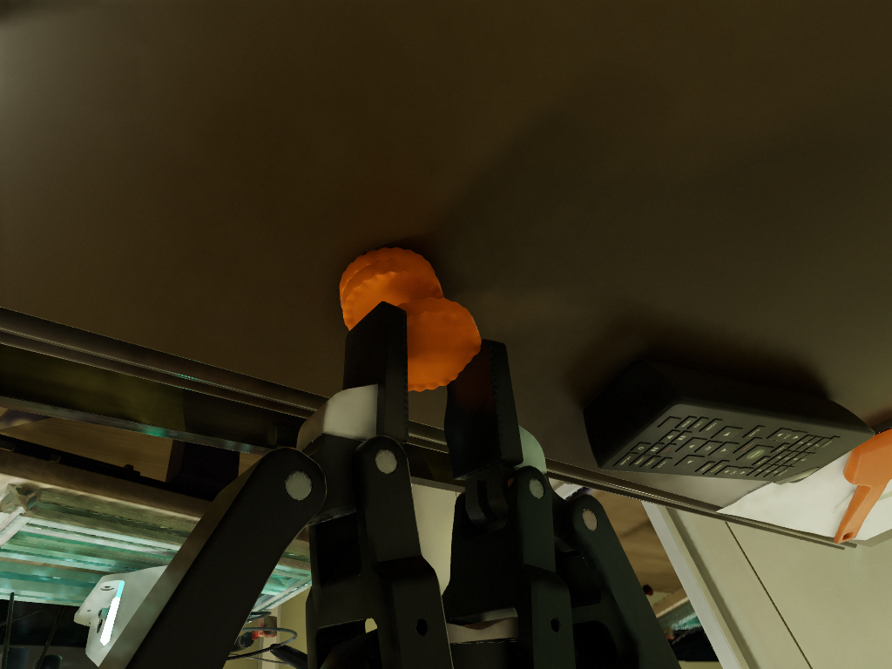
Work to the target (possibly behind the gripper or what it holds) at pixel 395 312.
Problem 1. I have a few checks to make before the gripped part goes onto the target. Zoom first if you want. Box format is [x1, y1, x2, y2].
[260, 200, 520, 460]
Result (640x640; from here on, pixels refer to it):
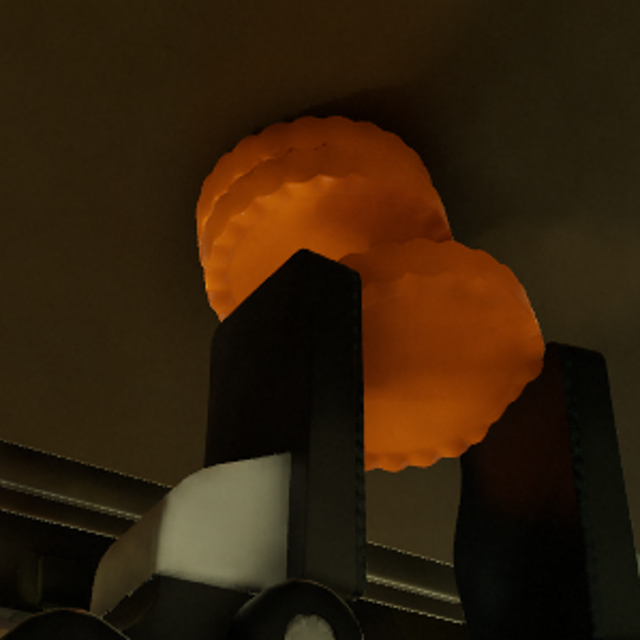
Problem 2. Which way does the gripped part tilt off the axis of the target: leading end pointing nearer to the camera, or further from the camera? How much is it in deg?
2° further
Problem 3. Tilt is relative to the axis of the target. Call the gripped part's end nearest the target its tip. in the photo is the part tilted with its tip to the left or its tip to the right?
left
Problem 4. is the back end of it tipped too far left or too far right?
right
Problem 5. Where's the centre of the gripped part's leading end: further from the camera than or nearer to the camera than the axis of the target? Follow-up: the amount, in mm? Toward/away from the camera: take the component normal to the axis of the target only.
1.4 mm nearer
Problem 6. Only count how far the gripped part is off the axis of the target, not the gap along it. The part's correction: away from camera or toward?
Away from the camera.
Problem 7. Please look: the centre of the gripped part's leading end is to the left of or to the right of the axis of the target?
Right
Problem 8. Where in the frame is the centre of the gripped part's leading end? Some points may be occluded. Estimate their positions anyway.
[400, 341]
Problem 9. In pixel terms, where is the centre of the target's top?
[332, 276]
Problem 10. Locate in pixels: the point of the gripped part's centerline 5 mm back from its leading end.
[408, 371]
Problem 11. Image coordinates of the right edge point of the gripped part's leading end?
[529, 311]
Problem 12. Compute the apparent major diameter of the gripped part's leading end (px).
269
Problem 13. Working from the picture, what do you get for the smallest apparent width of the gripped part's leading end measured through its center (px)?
188
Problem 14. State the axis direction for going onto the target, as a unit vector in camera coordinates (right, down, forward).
[-0.19, -0.71, 0.67]
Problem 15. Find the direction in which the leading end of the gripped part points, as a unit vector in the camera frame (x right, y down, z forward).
[-0.22, -0.68, 0.70]
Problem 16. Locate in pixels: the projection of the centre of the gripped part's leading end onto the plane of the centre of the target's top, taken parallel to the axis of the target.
[381, 258]
